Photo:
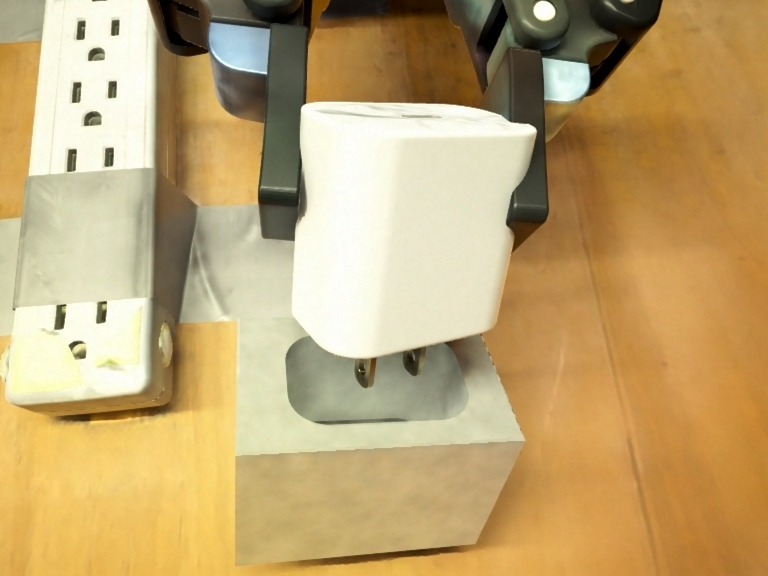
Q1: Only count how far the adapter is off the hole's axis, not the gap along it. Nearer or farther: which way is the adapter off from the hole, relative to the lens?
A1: Nearer

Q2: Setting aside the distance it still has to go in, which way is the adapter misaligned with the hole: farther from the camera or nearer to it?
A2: Nearer

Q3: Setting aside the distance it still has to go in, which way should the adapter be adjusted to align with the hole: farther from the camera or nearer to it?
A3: Farther

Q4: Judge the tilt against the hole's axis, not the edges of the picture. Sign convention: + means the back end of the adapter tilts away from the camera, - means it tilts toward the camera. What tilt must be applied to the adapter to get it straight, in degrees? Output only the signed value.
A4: -12.9

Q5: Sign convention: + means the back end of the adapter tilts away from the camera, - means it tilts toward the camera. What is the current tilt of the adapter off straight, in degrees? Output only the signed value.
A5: +12.9

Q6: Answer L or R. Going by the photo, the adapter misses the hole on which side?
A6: R

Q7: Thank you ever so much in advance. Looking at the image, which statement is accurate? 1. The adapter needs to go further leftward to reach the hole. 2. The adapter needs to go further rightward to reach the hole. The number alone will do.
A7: 1

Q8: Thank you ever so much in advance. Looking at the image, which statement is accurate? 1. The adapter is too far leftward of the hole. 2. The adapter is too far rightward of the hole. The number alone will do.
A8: 2

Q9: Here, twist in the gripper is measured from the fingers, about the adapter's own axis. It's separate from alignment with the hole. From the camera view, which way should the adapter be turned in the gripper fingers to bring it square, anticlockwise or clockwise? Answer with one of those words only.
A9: clockwise

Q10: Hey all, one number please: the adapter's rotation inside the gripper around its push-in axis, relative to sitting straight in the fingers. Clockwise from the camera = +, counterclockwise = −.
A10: -25.4°

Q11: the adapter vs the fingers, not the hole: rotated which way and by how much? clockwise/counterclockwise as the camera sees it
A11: counterclockwise, 25.4°

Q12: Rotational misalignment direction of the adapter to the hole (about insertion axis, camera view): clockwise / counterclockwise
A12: counterclockwise

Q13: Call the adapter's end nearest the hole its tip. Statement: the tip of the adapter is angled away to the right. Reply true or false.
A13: true

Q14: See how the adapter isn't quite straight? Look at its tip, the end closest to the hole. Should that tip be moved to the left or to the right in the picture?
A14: Left

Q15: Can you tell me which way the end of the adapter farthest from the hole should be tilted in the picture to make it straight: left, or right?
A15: Right
